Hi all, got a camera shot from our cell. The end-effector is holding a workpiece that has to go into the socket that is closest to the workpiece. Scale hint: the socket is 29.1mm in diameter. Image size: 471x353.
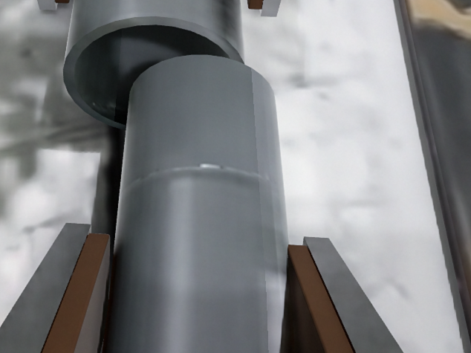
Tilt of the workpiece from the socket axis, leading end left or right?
right

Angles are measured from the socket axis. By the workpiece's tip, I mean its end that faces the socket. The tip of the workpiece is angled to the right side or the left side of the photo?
It is angled to the right side.

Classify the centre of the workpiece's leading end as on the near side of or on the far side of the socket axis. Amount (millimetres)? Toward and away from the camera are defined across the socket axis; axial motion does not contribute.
far side, 3.6 mm

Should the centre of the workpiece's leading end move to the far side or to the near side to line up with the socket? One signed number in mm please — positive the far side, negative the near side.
-3.6

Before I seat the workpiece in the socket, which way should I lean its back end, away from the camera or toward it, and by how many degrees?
Away from the camera, by 2 degrees.

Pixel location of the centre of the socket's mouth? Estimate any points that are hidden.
[155, 81]

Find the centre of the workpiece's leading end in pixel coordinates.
[202, 105]

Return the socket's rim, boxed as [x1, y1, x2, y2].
[75, 23, 236, 126]

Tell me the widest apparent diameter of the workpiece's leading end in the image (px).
146 px

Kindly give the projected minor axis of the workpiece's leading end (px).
92 px

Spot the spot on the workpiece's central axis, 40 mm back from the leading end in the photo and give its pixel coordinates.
[193, 325]

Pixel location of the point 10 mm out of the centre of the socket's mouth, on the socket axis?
[153, 127]

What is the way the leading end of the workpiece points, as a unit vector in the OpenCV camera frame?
[0.05, -0.82, 0.58]

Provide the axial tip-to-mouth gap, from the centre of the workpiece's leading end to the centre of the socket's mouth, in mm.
2.7 mm

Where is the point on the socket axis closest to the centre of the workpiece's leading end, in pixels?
[154, 93]

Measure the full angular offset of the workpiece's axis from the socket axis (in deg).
4°
